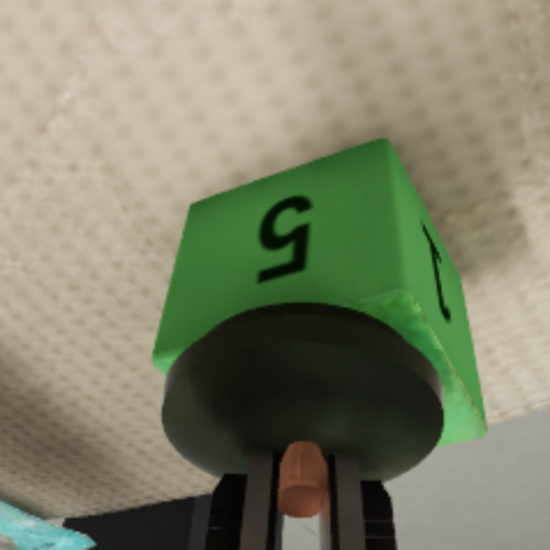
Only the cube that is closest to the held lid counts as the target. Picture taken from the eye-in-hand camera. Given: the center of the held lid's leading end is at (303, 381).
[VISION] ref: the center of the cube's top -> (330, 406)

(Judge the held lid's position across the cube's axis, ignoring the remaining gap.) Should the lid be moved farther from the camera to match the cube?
Yes
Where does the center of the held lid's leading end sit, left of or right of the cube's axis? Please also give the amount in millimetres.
Left, 6.9 mm
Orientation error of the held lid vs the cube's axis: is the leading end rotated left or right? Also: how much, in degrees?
Left, 1°
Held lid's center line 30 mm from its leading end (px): (300, 490)
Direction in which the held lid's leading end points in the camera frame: [0.05, -0.66, 0.75]
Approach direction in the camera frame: [0.06, -0.66, 0.75]
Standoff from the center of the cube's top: 1.9 mm
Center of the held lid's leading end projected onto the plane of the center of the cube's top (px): (304, 375)
